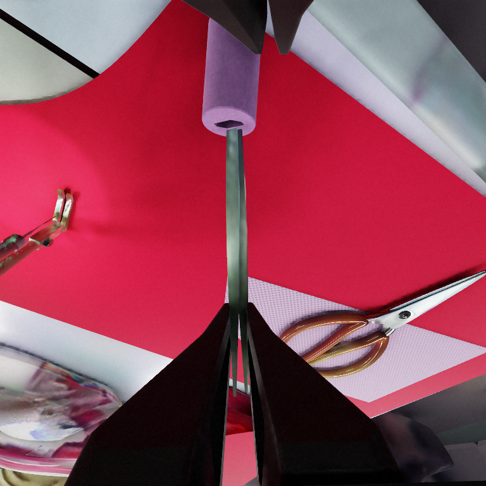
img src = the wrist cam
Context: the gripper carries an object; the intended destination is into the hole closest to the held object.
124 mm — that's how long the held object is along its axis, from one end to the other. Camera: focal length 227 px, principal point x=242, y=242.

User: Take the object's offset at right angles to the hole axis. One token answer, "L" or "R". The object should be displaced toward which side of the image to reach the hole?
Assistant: L
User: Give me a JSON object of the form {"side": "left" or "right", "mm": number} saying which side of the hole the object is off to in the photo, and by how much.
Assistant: {"side": "right", "mm": 2.4}
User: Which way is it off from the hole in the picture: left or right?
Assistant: Right
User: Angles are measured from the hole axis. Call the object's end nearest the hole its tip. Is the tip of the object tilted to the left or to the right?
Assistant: The tip is tilted to the left.
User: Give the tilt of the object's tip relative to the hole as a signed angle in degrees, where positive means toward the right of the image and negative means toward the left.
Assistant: -5.6°
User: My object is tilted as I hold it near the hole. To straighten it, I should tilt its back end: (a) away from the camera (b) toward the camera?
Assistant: b
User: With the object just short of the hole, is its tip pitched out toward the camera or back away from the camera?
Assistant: Out toward the camera
